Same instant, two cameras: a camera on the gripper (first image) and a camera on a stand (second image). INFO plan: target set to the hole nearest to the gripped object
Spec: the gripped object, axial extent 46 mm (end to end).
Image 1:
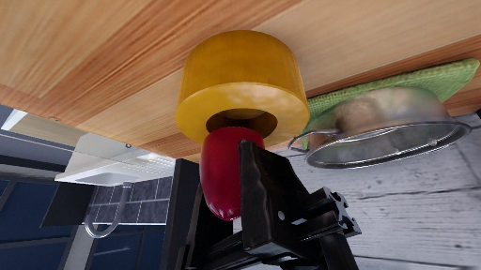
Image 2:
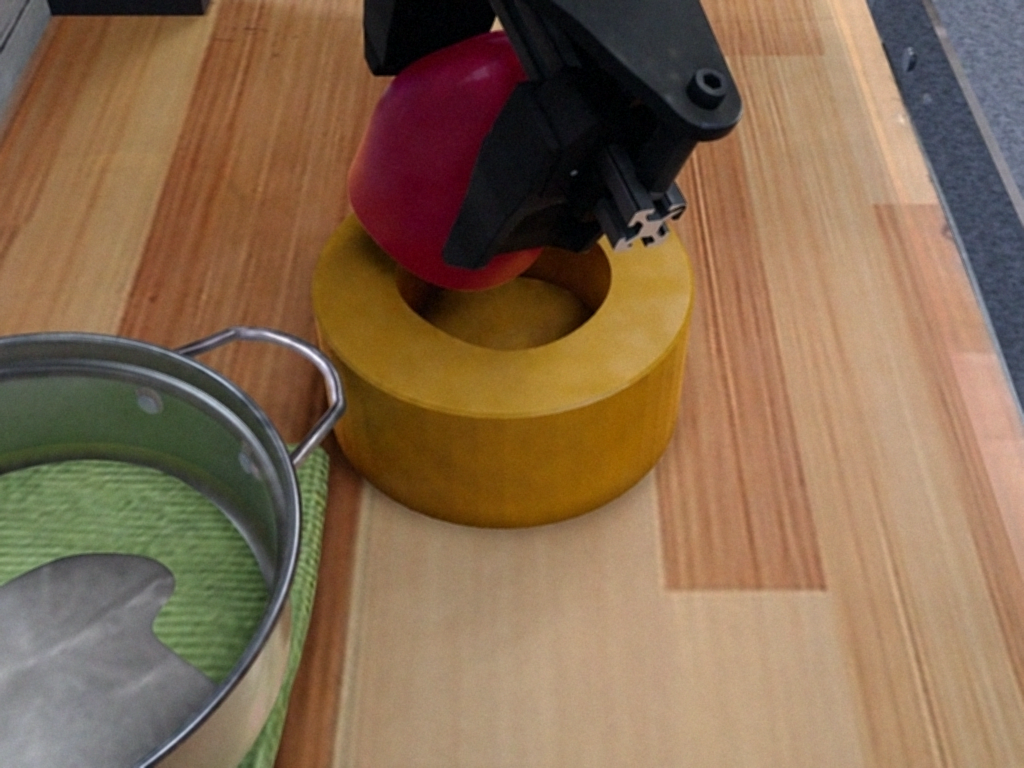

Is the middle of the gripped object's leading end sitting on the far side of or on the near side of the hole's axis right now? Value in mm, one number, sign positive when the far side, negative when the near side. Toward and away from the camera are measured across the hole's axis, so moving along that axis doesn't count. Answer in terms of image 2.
+13.0

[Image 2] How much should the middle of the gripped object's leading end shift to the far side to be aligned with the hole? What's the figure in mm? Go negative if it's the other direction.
-13.0

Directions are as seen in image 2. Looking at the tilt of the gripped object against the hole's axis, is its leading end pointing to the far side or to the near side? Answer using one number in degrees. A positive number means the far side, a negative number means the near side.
+12

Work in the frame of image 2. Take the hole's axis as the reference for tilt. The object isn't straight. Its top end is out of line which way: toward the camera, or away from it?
toward

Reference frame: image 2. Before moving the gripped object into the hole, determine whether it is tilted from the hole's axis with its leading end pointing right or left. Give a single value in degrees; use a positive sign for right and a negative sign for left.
-16

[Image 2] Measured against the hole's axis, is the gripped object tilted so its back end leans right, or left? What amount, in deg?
16° right
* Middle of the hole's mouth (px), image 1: x=242, y=128
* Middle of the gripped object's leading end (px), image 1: x=233, y=149
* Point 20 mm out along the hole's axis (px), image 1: x=243, y=160
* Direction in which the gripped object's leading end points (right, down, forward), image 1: [-0.05, -0.69, 0.72]
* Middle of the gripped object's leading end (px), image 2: x=449, y=205
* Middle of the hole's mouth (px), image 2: x=503, y=274
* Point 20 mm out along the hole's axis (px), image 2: x=502, y=194
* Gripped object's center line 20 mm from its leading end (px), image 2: x=475, y=140
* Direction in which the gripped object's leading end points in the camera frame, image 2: [-0.29, 0.51, 0.81]
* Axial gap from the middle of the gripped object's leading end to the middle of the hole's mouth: 7.5 mm
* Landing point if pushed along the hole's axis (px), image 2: x=451, y=234
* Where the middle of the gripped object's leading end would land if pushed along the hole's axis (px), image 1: x=233, y=139

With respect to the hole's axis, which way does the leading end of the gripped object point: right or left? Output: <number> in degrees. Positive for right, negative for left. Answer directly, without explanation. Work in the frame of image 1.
-1

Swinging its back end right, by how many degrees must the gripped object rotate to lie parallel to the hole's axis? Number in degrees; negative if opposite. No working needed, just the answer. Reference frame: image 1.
-1
